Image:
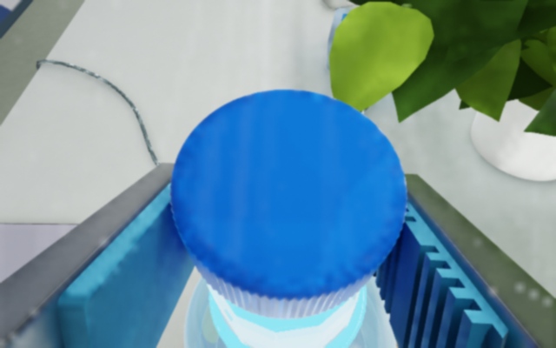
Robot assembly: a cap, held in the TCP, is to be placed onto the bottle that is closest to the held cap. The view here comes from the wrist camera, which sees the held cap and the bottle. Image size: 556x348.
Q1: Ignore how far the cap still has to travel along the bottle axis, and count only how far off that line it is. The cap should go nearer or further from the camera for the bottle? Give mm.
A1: Nearer, 5.0 mm.
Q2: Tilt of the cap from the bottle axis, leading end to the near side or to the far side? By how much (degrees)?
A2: far side, 7.1 deg
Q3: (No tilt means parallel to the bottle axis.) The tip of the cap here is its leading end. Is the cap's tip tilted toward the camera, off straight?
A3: No.
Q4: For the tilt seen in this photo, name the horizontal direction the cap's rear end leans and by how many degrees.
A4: Right, 3.2°
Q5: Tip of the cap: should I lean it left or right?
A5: Right.
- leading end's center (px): [284, 221]
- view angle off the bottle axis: 25.4 deg
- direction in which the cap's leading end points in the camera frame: [-0.02, 0.51, 0.86]
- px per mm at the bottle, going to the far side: 4.2
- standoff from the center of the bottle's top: 5.5 mm
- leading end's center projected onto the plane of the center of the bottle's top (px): [285, 233]
